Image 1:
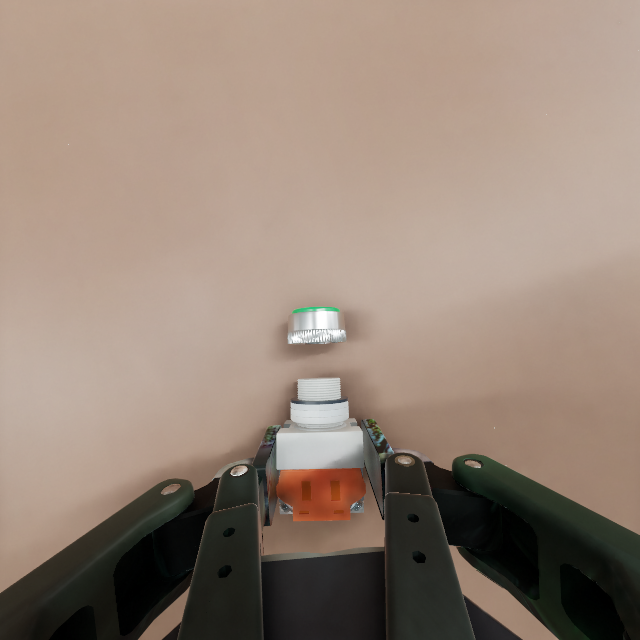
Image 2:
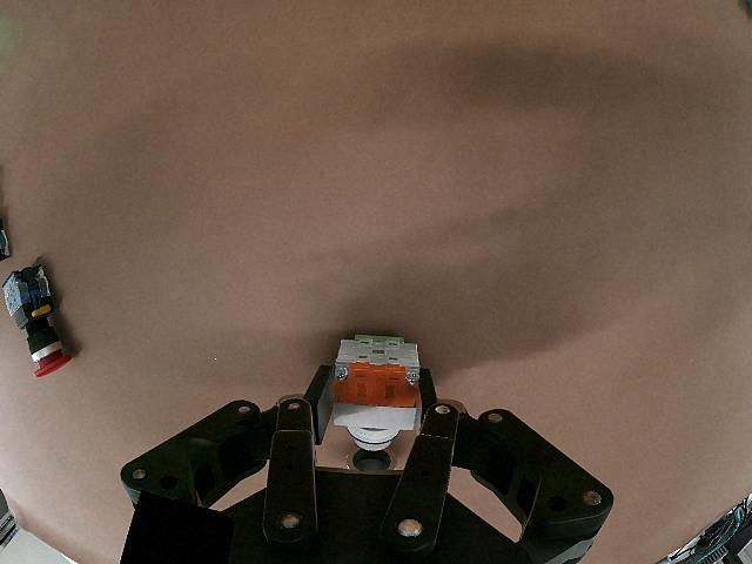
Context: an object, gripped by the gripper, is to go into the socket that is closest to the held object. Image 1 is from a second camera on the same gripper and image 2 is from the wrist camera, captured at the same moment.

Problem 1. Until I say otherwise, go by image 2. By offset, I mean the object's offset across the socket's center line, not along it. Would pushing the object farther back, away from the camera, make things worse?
Yes

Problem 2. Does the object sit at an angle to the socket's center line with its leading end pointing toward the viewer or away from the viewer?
away
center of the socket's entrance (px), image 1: (317, 343)
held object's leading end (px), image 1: (318, 378)
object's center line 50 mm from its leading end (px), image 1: (321, 491)
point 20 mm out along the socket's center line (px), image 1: (318, 385)
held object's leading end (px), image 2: (372, 436)
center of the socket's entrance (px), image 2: (371, 460)
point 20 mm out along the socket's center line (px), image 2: (373, 435)
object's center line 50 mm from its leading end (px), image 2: (377, 361)
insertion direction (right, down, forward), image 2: [-0.04, 0.96, 0.29]
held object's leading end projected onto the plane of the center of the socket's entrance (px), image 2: (371, 457)
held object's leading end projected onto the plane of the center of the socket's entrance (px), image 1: (317, 343)

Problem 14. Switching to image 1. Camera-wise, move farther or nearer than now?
Nearer
